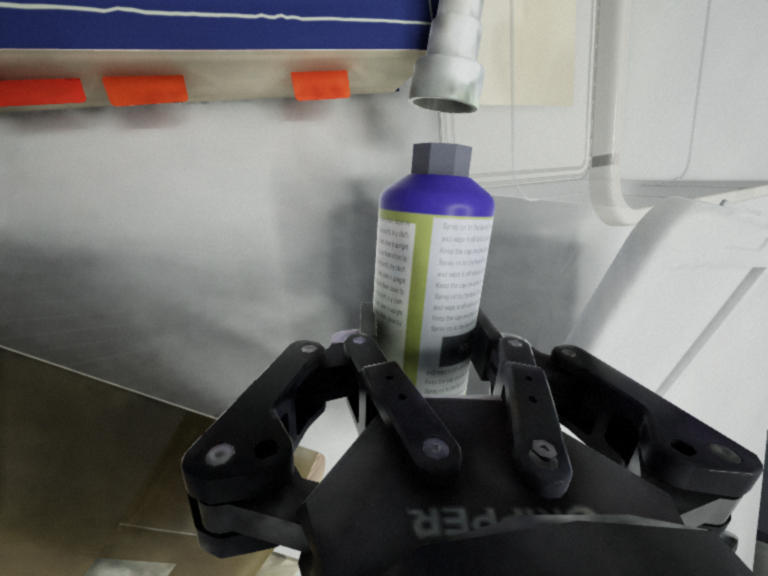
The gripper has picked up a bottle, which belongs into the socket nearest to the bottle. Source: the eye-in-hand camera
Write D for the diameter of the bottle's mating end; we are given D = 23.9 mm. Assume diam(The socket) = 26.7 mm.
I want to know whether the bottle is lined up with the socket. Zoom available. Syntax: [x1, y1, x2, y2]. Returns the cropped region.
[260, 0, 630, 370]
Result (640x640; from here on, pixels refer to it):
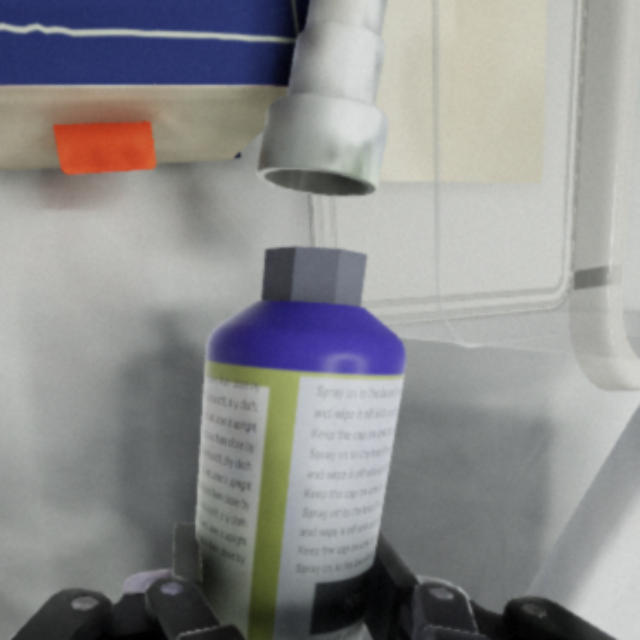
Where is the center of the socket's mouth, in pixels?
(315, 183)
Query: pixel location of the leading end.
(314, 254)
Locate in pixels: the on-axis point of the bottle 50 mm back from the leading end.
(293, 454)
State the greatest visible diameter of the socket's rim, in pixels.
106 px
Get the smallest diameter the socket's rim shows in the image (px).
22 px
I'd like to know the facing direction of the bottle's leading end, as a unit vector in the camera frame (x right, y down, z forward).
[0.06, -0.95, -0.30]
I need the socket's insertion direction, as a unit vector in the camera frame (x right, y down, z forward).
[0.14, -0.93, -0.34]
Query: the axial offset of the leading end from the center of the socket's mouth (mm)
17.8 mm
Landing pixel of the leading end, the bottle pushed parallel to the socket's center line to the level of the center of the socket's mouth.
(329, 172)
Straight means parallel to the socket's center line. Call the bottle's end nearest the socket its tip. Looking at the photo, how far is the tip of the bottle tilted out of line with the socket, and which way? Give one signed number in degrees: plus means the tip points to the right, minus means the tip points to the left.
-5°
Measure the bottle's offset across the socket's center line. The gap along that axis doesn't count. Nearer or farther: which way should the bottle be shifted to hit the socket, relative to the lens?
Farther
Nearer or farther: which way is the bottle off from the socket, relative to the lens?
Nearer
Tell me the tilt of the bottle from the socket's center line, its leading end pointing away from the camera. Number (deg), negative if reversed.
+2
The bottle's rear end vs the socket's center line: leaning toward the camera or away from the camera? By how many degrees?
Toward, 2 deg
